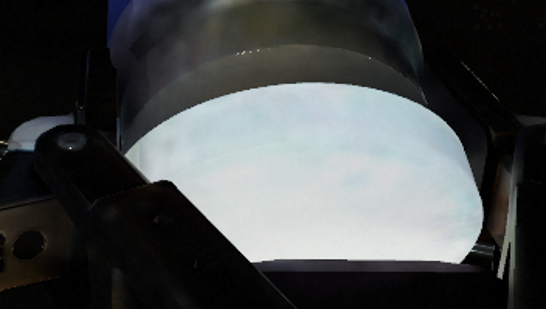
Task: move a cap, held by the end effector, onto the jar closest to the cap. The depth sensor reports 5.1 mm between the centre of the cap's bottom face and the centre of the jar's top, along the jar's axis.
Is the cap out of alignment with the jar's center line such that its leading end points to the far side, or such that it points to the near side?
Near side
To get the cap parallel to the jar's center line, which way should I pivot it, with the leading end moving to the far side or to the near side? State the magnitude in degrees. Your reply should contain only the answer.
3 degrees to the far side
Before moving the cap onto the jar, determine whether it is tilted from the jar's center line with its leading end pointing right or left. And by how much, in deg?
1 degree right
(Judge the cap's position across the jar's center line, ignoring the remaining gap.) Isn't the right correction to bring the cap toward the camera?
Yes
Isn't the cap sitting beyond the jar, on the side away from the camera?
Yes
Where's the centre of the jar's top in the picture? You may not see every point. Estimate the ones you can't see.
(274, 156)
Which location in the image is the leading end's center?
(282, 193)
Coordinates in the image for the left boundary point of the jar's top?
(124, 180)
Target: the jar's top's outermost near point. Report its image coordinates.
(253, 50)
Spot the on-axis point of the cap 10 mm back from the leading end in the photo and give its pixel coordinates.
(291, 242)
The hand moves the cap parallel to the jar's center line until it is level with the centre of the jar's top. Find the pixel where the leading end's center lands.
(278, 171)
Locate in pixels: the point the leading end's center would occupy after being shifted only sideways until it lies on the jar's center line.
(279, 179)
